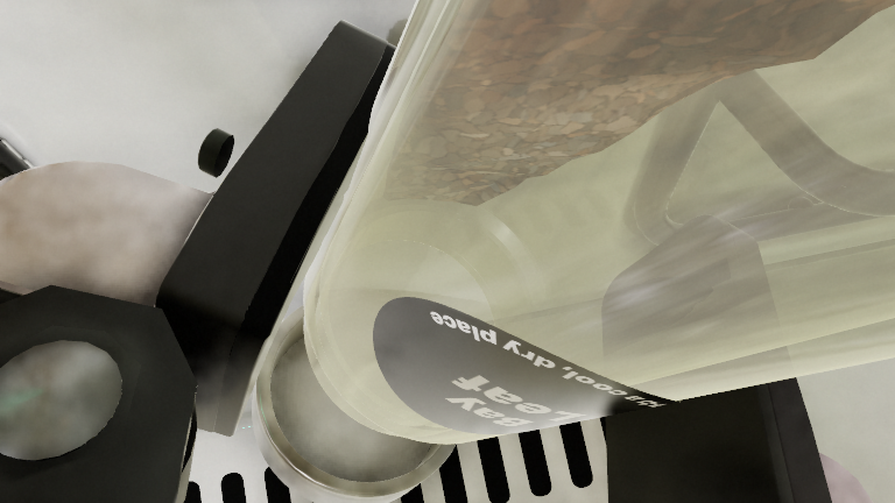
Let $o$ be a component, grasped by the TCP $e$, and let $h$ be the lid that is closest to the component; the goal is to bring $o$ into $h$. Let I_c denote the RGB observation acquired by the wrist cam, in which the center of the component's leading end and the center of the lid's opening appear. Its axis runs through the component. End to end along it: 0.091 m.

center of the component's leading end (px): [410, 327]
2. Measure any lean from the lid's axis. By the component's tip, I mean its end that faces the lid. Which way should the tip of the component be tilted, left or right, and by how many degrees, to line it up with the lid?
Right, 2 degrees
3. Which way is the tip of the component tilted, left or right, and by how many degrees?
Left, 2 degrees
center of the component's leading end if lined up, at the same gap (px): [394, 341]
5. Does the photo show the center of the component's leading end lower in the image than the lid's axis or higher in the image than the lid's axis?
higher
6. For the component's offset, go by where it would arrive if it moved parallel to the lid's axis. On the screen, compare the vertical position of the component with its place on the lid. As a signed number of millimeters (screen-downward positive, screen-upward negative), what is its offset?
-3.3 mm
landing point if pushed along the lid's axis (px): [384, 367]
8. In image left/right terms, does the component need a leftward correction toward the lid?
Yes
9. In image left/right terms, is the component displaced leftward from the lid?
No
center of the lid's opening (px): [370, 380]
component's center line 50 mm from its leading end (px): [566, 196]
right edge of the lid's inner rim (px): [459, 393]
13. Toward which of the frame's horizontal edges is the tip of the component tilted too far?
Toward the top edge
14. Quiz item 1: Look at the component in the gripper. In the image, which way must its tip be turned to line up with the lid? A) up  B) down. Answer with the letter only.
B
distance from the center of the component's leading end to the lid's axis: 4.3 mm
